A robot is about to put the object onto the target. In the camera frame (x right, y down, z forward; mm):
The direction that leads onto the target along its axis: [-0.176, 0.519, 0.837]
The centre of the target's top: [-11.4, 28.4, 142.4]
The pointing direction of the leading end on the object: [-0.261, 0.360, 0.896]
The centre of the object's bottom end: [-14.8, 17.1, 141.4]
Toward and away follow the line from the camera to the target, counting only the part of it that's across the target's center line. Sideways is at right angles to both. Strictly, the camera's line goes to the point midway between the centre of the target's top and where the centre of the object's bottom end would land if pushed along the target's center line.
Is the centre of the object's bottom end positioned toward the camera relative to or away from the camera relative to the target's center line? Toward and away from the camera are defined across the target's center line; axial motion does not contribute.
Away
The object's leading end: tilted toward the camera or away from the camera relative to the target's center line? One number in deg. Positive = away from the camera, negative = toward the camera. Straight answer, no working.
8.5
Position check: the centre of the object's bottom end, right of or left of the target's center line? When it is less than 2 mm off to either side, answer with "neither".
Left
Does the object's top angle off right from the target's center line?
Yes
